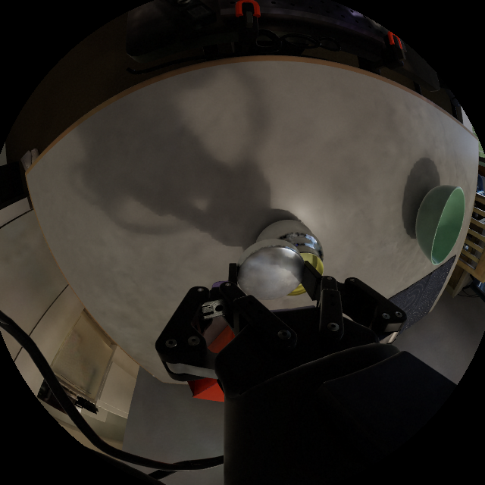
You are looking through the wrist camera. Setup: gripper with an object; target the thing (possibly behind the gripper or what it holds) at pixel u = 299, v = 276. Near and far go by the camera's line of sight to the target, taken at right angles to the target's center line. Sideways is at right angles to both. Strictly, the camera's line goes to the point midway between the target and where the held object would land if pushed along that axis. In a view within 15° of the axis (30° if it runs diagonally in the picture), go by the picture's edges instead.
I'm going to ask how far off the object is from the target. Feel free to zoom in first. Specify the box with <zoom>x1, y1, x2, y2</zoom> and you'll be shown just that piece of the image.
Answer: <zoom>180, 220, 370, 410</zoom>
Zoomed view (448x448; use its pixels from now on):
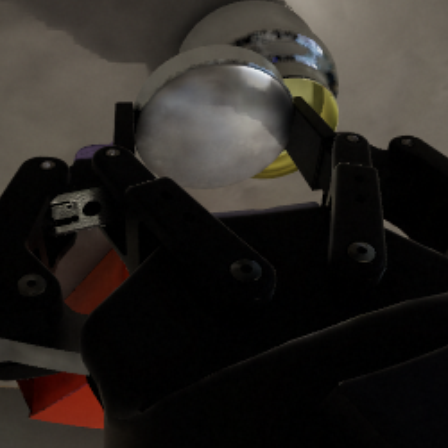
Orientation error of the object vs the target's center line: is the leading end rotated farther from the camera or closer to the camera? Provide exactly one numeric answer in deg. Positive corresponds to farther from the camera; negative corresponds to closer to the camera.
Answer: -1
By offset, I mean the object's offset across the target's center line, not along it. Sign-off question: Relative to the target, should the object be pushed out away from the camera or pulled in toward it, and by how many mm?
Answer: Out away from the camera, 26 mm
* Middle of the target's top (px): (280, 132)
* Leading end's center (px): (211, 114)
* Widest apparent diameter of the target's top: 130 px
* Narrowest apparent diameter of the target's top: 94 px
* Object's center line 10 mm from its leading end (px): (216, 129)
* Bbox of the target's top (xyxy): [217, 77, 338, 180]
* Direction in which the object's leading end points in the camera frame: [-0.05, -0.48, 0.88]
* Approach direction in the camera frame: [-0.06, -0.45, 0.89]
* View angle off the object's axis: 39°
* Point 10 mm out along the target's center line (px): (287, 146)
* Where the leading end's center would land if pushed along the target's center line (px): (211, 111)
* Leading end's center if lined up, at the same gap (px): (281, 134)
